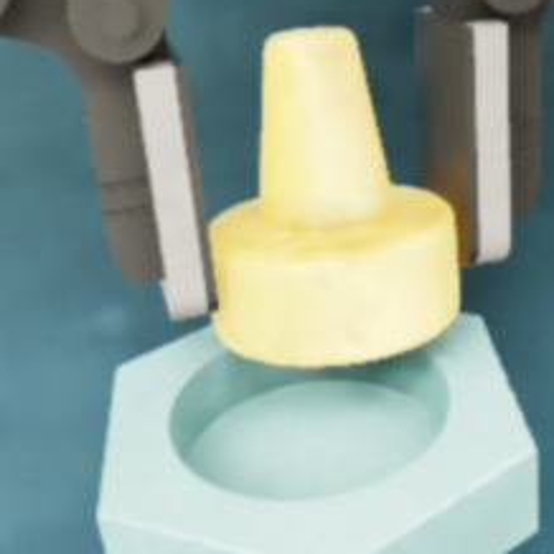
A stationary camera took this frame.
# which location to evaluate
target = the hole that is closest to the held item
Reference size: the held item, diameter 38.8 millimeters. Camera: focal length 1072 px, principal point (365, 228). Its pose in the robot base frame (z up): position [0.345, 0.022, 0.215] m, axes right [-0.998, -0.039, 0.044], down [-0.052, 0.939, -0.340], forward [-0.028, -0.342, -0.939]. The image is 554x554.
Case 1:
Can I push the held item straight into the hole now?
Not yet. Swing the held item's rear end 10.4 degrees closer to the camera, pivoting on its leading end. Shift the held item 6 mm left and 14 mm closer to the camera. Then slide it straight in.
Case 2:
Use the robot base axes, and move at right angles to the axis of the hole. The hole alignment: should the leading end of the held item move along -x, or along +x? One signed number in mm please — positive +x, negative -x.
4
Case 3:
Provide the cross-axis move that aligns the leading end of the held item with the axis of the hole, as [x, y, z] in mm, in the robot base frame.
[4.4, 11.2, 9.3]
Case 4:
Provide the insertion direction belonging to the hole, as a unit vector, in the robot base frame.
[-0.14, 0.66, -0.74]
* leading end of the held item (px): (337, 318)
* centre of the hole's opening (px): (309, 402)
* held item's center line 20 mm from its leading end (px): (325, 196)
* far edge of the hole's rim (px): (302, 326)
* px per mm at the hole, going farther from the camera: 4.1
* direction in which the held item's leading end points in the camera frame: [0.09, 0.95, 0.30]
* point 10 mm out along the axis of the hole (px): (301, 347)
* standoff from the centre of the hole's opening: 5 mm
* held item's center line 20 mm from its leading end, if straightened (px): (325, 205)
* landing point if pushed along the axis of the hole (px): (340, 345)
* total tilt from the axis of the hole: 10.5 degrees
